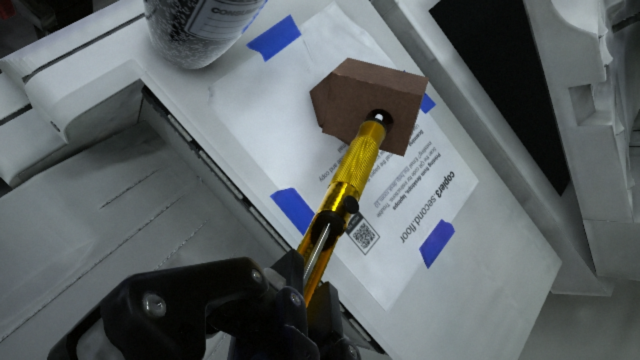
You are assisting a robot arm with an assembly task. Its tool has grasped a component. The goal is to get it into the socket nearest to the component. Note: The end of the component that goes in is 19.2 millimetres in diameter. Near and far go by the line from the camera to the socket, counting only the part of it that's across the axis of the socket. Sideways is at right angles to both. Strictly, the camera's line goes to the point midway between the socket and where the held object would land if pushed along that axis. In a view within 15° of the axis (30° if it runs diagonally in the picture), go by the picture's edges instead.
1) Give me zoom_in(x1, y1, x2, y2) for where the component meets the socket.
zoom_in(300, 70, 430, 200)
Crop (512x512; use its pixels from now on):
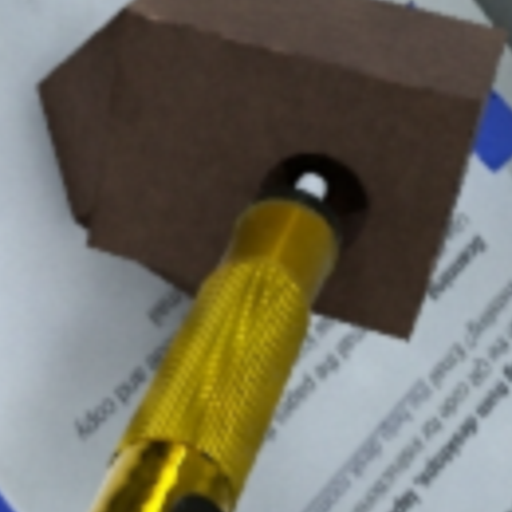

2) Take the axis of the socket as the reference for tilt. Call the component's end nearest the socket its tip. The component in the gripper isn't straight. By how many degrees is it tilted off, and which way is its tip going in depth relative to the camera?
6.3°, tip toward the camera

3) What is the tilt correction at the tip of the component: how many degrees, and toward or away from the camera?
6.3° away from the camera

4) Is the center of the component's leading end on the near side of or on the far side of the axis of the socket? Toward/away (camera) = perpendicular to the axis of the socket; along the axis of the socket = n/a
Near side

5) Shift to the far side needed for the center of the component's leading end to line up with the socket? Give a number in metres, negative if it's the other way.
+0.0085
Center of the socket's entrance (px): x=312, y=206
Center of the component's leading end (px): x=312, y=185
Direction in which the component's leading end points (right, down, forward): [0.33, -0.59, 0.74]
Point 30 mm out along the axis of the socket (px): x=278, y=267
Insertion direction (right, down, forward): [0.33, -0.49, 0.80]
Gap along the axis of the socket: 0.0098 m
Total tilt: 6.7°
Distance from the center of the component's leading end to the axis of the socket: 0.0087 m
